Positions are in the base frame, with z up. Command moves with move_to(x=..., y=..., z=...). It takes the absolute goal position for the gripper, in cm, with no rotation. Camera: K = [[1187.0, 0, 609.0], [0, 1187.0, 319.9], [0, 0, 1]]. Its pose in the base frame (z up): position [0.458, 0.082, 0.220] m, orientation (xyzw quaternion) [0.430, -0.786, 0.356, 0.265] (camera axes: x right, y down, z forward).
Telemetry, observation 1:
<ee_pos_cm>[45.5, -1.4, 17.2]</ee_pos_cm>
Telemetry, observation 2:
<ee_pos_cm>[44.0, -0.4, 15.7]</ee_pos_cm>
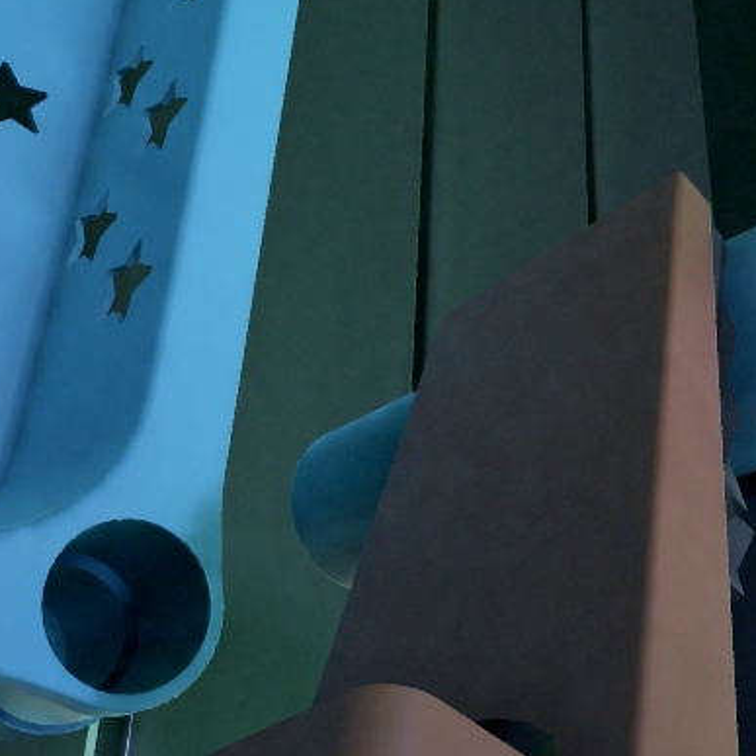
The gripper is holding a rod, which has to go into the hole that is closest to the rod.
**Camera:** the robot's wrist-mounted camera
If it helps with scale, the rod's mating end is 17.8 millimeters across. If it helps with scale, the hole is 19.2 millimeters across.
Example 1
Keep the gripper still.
move_to(x=44.0, y=-0.4, z=15.7)

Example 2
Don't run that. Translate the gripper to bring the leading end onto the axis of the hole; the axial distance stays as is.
move_to(x=44.2, y=0.8, z=15.7)
